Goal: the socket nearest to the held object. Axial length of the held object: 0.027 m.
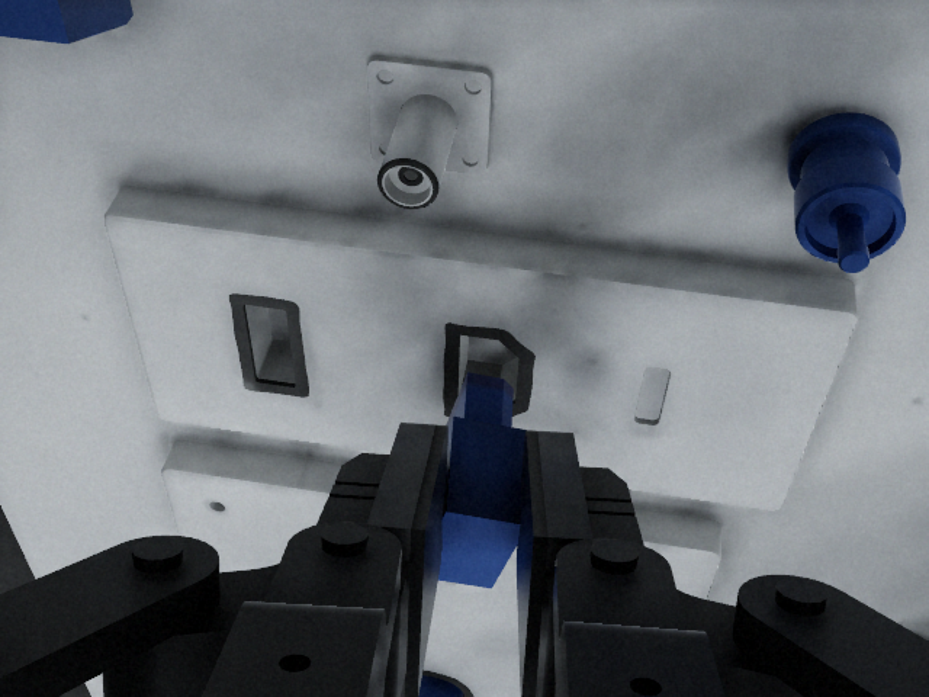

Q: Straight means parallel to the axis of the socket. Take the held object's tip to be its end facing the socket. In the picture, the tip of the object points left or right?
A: left
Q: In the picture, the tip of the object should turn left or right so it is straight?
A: right
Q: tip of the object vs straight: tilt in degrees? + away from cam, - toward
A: -5°
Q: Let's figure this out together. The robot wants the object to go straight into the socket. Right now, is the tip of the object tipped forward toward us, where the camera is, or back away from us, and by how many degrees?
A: Forward toward us, 5 degrees.
